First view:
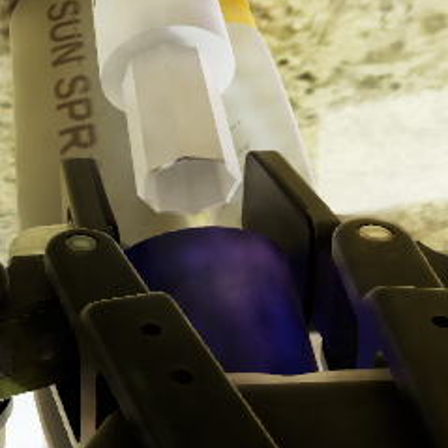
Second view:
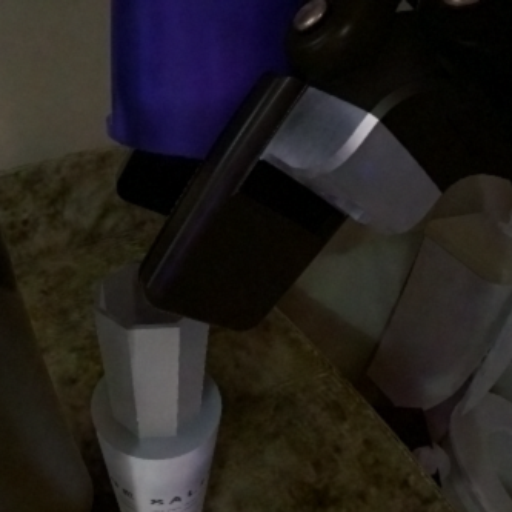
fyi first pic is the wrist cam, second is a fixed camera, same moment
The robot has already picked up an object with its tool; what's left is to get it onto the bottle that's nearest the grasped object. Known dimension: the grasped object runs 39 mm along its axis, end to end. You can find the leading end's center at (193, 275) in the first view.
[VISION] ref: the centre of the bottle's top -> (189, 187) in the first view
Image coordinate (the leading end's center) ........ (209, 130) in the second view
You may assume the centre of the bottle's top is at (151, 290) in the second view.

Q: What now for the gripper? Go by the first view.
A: Shift the object 0.0025 m to the right and 0.0127 m away from the viewer. Then push it straight on.
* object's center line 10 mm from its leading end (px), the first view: (203, 323)
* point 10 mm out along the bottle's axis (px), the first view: (196, 224)
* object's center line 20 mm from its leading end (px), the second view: (217, 20)
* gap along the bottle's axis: 0.0295 m
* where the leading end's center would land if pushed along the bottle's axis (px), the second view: (201, 267)
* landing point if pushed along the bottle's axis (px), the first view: (171, 156)

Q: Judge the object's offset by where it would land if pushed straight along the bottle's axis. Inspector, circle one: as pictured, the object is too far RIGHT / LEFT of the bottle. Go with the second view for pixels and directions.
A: Right
